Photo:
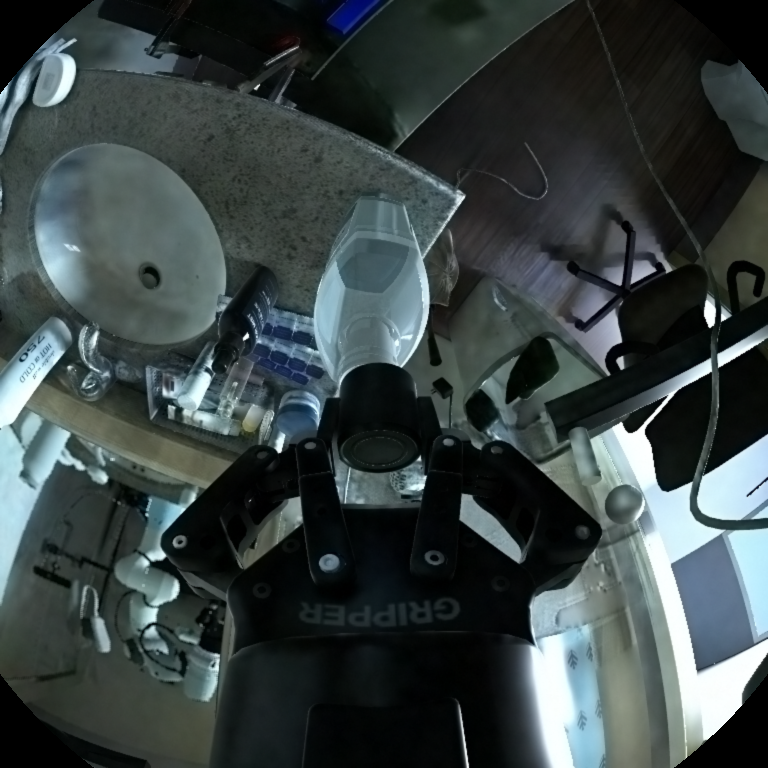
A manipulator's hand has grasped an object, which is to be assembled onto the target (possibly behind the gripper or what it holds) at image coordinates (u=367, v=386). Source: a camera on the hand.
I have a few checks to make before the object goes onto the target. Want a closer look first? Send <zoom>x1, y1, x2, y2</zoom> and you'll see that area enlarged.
<zoom>300, 330, 450, 480</zoom>
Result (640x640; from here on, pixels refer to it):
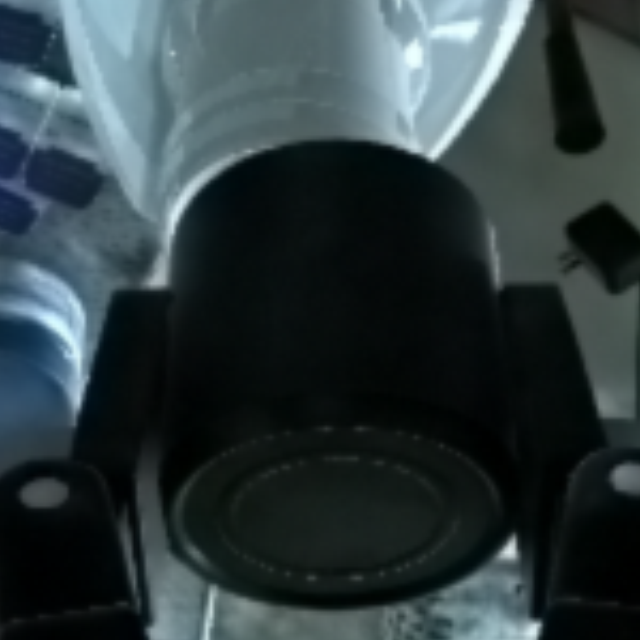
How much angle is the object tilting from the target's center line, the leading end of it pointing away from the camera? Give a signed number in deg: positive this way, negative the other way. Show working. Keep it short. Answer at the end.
If it were straight, the object would be seen about 45° from end-on
It's seen about 46° from end-on
Its back end leans 46 - 45 = 1° further from the camera, so its leading end points nearer to the camera
Answer: -1
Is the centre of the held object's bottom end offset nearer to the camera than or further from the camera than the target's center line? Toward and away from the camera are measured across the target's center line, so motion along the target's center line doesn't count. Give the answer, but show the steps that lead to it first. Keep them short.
Leading end at (332, 257), target at (289, 240)
Gap along the axis ≈ 4.9 mm
Pushed straight on, it lands at (332, 230)
Its miss has a component of 9.4 px nearer to the camera
Scale that way ≈ 5.53 px/mm
Offset = 9.4 / 5.53 = 1.7 mm
Answer: Nearer
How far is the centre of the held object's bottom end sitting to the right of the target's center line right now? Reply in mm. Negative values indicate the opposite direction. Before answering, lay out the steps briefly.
Leading end at (332, 257), target at (289, 240)
Gap along the axis ≈ 4.9 mm
Pushed straight on, it lands at (332, 230)
Its miss has a component of 42.4 px to the right
Scale that way ≈ 7.64 px/mm
Offset = 42.4 / 7.64 = 5.5 mm
Answer: 5.5
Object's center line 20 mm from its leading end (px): (334, 378)
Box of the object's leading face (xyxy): [170, 136, 493, 359]
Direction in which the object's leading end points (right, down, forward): [-0.02, -0.71, 0.71]
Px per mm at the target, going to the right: 7.6
